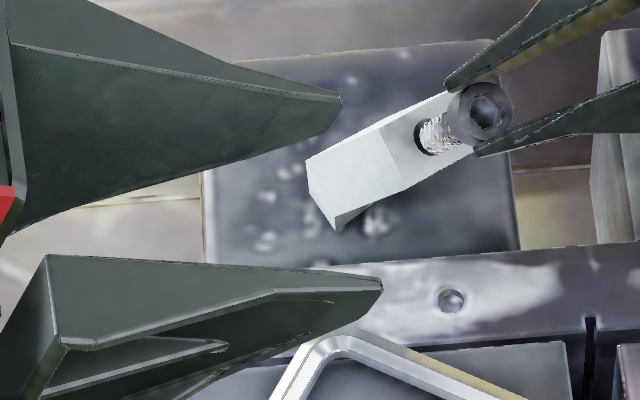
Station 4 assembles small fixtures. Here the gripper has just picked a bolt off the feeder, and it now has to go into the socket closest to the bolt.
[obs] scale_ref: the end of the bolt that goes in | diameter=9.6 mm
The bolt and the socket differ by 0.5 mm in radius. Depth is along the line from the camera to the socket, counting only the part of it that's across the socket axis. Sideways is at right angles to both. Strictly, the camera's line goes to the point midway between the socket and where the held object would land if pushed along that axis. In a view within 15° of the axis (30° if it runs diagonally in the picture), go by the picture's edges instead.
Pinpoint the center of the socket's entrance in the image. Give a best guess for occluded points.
(430,137)

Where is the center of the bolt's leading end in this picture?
(435,137)

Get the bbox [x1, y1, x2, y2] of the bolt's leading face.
[418, 119, 451, 154]

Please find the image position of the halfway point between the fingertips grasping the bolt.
(458,120)

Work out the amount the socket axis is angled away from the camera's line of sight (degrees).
33 degrees

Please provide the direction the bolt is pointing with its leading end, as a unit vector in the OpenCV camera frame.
[-0.25, 0.12, 0.96]

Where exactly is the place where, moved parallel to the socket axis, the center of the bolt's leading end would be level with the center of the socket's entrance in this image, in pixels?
(430,138)

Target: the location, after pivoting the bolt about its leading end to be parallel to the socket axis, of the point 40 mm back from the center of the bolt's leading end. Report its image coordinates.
(511,105)

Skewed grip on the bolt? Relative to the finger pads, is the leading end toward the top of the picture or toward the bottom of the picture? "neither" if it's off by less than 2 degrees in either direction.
neither

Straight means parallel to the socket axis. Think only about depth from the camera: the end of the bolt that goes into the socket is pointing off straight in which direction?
Away from the camera

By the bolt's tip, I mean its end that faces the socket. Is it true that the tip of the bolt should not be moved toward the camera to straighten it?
No
